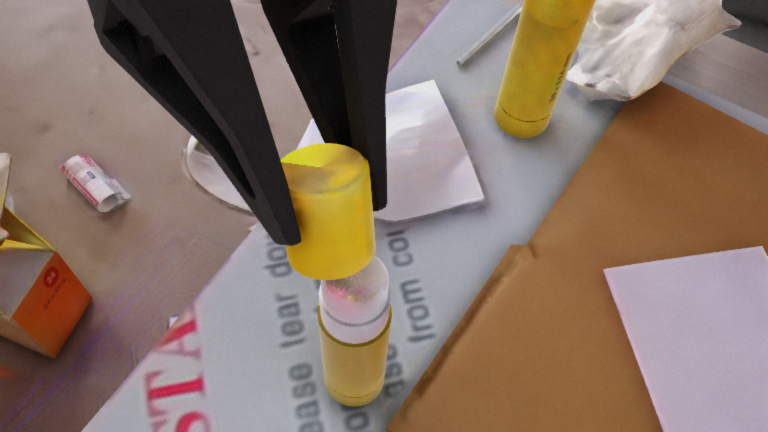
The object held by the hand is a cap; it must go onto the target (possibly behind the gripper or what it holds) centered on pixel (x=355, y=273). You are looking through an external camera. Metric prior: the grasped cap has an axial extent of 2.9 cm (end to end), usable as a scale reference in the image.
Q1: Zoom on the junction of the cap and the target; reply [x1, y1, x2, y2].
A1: [250, 120, 440, 310]
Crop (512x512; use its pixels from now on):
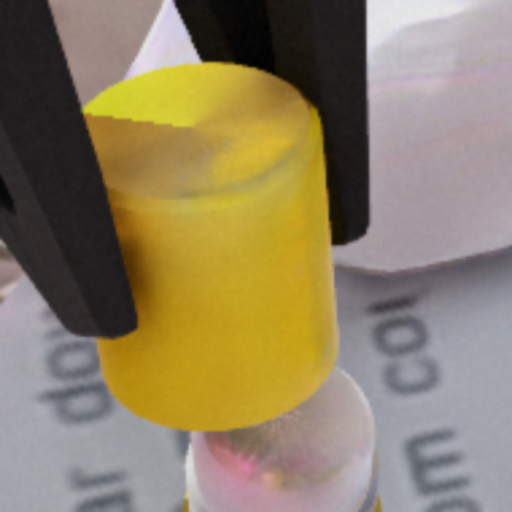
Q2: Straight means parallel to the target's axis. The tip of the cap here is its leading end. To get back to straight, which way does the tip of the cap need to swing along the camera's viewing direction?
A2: Away from the camera
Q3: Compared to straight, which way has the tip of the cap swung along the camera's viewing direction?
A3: Toward the camera
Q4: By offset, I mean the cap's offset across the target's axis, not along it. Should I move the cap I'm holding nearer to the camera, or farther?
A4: I should move it nearer.
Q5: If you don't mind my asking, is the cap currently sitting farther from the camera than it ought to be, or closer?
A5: farther
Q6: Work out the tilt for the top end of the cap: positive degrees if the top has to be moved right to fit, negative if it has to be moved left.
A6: +4°
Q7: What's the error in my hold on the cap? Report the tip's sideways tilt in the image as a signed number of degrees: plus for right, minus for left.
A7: 4°
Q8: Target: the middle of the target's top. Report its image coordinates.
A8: (283, 412)
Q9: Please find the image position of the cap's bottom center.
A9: (220, 349)
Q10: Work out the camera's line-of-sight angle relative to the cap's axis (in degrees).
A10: 49
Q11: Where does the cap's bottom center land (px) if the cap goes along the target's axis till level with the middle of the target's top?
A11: (221, 380)
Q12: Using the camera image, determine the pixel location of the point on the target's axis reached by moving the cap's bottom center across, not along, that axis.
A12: (284, 382)
